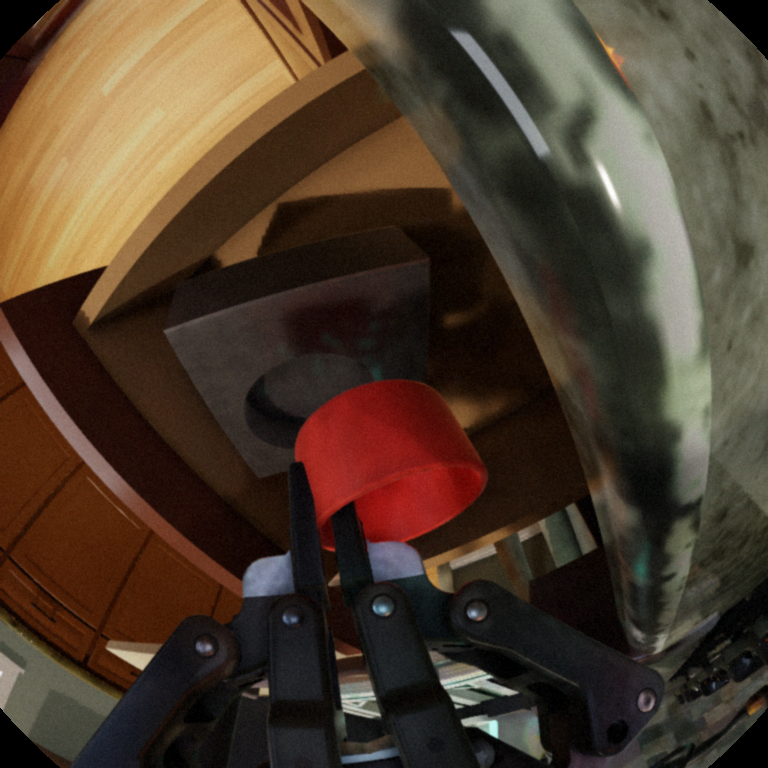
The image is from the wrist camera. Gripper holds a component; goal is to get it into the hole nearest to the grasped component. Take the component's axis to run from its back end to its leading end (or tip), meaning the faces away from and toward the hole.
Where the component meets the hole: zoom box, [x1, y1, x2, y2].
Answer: [220, 200, 590, 570]
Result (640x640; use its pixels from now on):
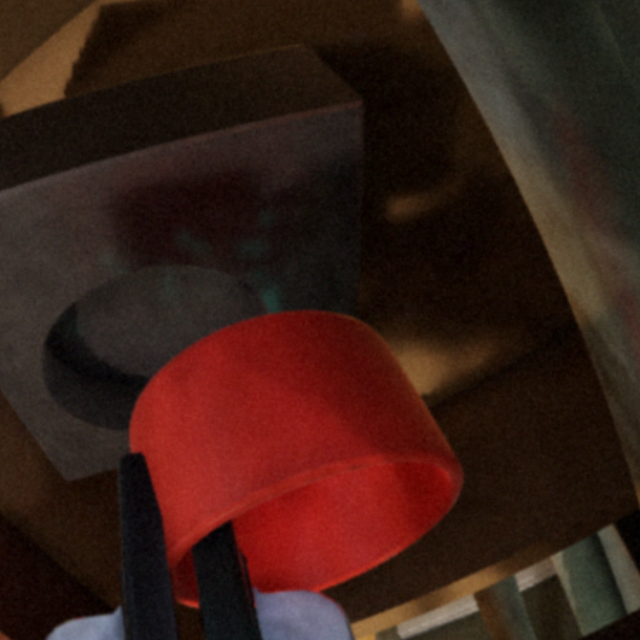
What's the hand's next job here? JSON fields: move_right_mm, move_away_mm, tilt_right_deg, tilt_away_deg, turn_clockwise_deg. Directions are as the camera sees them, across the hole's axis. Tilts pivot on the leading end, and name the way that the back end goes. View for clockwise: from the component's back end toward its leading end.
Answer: {"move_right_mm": -17.8, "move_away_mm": 14.8, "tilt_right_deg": 0, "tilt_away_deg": 0, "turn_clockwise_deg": 0}
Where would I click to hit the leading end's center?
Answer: (262, 401)
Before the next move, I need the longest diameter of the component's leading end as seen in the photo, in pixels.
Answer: 262 px
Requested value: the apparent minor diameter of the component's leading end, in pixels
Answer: 151 px
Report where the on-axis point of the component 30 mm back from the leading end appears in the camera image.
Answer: (316, 541)
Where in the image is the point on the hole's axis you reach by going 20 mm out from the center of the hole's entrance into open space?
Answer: (178, 426)
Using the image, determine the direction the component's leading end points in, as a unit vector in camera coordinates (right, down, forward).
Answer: [-0.32, -0.69, 0.65]
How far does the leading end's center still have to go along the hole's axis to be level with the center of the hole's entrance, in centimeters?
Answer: 3.1 cm
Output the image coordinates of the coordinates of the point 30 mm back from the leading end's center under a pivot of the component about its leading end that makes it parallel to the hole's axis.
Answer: (317, 541)
